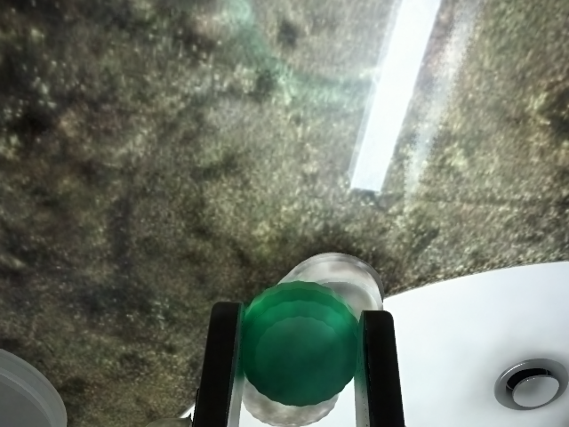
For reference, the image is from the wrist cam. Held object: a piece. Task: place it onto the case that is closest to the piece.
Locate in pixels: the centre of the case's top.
(334, 316)
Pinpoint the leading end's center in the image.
(299, 337)
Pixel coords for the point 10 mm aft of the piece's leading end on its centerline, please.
(299, 357)
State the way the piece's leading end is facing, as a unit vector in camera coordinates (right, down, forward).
[0.01, -0.24, 0.97]
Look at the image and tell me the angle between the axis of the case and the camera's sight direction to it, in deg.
42 degrees
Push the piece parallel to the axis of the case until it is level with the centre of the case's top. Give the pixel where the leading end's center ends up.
(298, 317)
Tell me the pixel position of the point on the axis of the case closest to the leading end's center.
(337, 336)
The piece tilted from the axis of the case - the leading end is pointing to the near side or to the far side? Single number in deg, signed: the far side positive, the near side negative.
16
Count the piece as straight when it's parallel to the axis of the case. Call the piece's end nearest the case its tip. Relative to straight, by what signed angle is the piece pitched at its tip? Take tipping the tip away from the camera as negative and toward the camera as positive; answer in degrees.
-16°
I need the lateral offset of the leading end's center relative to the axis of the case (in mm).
10.1 mm
